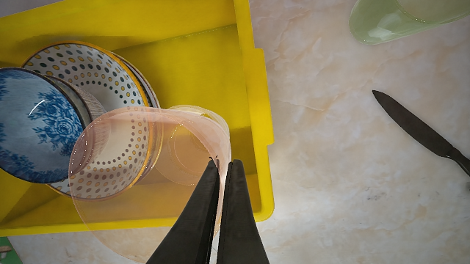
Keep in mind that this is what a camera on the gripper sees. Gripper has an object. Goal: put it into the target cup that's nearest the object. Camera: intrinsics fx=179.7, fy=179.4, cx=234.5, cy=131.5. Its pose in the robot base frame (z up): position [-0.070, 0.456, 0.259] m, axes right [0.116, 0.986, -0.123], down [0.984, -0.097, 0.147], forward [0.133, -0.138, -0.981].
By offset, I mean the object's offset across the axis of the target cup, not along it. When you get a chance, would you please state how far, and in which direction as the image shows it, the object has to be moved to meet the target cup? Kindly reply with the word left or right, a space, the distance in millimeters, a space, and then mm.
left 15.6 mm
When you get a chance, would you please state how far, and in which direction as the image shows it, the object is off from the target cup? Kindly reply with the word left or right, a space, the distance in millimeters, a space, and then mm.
right 15.6 mm
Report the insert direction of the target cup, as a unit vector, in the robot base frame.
[0.00, 0.00, -1.00]
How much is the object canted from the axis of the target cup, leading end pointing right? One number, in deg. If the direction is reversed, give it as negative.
-0.1
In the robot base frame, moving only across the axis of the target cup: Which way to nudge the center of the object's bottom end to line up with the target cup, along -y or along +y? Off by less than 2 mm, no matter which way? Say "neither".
-y
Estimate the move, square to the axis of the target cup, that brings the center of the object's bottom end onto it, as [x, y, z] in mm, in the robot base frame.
[-1.6, -15.5, 0.0]
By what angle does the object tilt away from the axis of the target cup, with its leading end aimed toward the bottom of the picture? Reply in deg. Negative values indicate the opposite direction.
-0.7
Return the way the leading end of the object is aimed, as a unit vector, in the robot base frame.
[-0.01, 0.00, -1.00]
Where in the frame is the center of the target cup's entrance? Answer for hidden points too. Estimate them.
[185, 146]
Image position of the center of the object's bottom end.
[199, 147]
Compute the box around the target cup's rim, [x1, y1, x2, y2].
[149, 107, 224, 183]
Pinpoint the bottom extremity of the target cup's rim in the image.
[187, 183]
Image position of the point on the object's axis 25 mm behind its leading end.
[190, 154]
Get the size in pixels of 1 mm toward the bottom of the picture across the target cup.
1.0
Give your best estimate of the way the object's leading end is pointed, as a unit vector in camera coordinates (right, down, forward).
[0.12, -0.16, 0.98]
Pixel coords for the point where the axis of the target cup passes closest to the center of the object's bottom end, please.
[184, 147]
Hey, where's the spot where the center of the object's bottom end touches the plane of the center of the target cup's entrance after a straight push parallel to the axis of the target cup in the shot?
[200, 146]
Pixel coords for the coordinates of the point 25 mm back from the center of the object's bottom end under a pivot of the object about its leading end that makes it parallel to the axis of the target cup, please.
[190, 154]
